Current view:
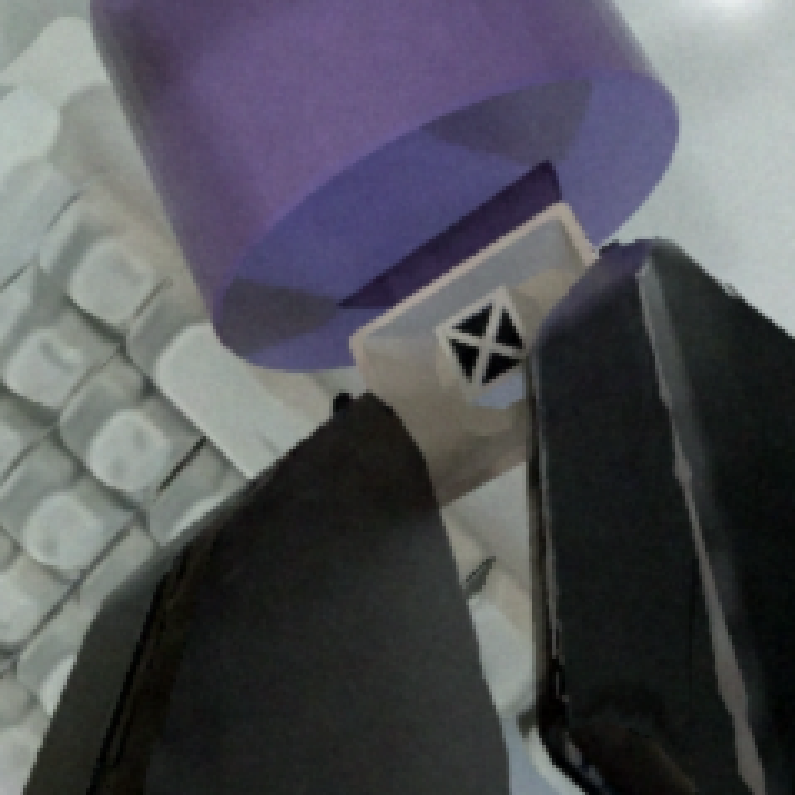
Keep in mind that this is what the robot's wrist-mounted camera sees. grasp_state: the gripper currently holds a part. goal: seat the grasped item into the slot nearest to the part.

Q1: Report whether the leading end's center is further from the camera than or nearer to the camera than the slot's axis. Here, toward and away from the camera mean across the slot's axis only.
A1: nearer
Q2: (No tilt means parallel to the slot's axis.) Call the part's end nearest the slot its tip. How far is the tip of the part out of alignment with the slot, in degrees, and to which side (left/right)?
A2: 2 degrees, right
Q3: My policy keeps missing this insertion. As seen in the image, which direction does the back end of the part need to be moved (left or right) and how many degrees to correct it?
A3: Right, 2 degrees
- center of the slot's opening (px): [459, 245]
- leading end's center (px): [472, 280]
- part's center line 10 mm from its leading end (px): [517, 376]
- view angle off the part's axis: 68 degrees
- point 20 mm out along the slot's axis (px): [555, 431]
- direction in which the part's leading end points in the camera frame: [-0.40, -0.86, 0.32]
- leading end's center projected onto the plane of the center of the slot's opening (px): [449, 236]
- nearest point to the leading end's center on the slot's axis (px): [481, 288]
